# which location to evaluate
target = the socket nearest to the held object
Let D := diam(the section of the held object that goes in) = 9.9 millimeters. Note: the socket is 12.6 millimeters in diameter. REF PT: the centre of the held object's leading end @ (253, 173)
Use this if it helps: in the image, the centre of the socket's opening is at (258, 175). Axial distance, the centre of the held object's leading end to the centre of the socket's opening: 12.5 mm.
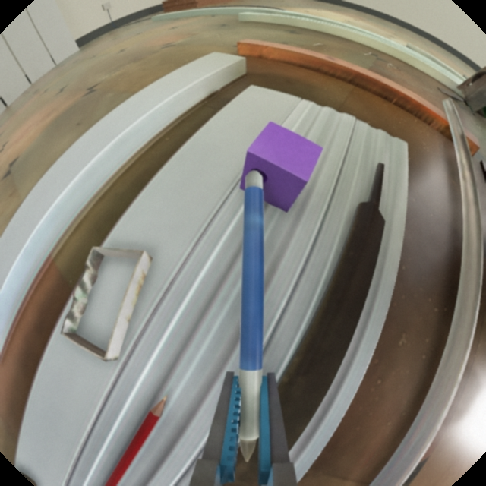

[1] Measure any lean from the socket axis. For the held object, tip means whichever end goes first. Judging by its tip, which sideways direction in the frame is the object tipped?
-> Left
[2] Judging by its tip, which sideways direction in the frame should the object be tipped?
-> Right
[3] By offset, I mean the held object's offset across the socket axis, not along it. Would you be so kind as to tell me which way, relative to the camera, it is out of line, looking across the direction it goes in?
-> Toward the camera
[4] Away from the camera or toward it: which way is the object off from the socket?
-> toward
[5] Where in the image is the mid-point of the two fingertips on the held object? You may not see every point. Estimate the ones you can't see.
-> (250, 386)
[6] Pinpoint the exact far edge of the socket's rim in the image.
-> (255, 180)
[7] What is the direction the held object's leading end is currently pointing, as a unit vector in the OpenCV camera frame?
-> [0.03, -0.95, 0.33]
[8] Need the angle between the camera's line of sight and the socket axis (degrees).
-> 53.7 degrees
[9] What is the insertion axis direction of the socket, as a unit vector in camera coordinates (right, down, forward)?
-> [0.47, -0.82, 0.33]
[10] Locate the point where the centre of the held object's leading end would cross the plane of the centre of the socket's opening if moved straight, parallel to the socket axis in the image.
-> (263, 158)
